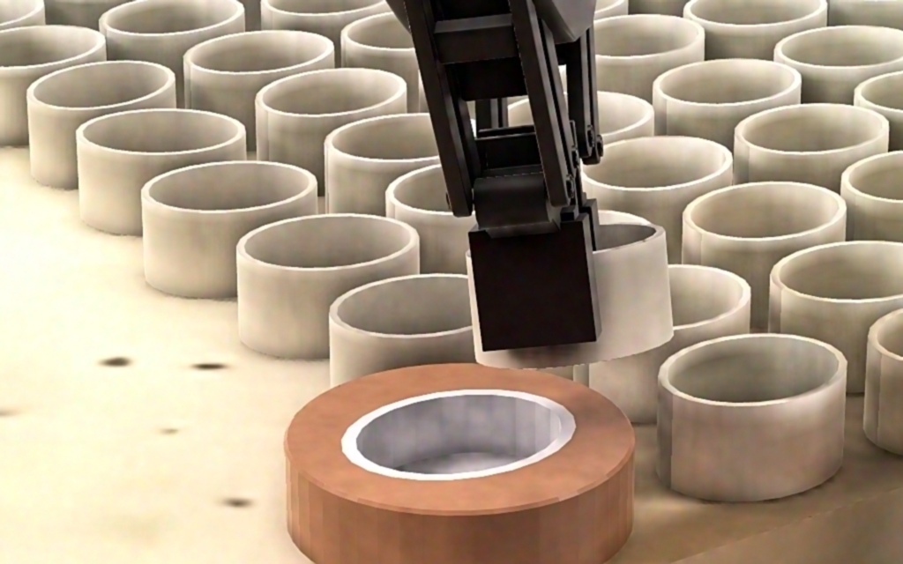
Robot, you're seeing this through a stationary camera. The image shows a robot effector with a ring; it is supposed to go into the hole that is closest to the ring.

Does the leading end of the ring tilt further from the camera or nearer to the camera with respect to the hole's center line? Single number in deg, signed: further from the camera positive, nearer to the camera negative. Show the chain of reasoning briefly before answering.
If it were straight, the ring would be seen about 66° from end-on
It's seen about 78° from end-on
Its upper end leans 78 - 66 = 12° further from the camera, so its leading end points nearer to the camera
Answer: -12
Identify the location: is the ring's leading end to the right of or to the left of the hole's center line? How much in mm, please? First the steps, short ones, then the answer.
Leading end at (574, 347), hole at (459, 433)
Gap along the axis ≈ 12.4 mm
Pushed straight in, it lands at (574, 416)
Its miss has a component of 115.4 px to the right
Scale that way ≈ 6.06 px/mm
Offset = 115.4 / 6.06 = 19.0 mm
Answer: right, 19.0 mm
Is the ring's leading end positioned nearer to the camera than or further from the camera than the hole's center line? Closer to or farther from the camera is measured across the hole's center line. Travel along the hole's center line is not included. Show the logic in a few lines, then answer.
Leading end at (574, 347), hole at (459, 433)
Gap along the axis ≈ 12.4 mm
Pushed straight in, it lands at (574, 416)
Its miss has a component of 17.0 px further from the camera
Scale that way ≈ 2.57 px/mm
Offset = 17.0 / 2.57 = 6.6 mm
Answer: further
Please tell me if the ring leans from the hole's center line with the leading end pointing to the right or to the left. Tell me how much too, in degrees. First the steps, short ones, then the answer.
Leading end at (574, 347)
10 mm back along its center line: (569, 288)
If it were straight, that would be at (575, 291)
The difference has a component of 5.3 px to the left
At about 6.12 px/mm, that's 5.3 / 6.12 = 0.9 mm
Its upper end leans asin(0.9 / 10) = 5° that way, so its leading end points to the right
Answer: right, 5°
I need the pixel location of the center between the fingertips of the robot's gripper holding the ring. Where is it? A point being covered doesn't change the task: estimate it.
(549, 353)
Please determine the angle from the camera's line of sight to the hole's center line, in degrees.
65°
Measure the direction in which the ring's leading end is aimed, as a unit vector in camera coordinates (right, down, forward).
[0.09, 0.98, 0.18]
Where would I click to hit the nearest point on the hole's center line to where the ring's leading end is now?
(458, 364)
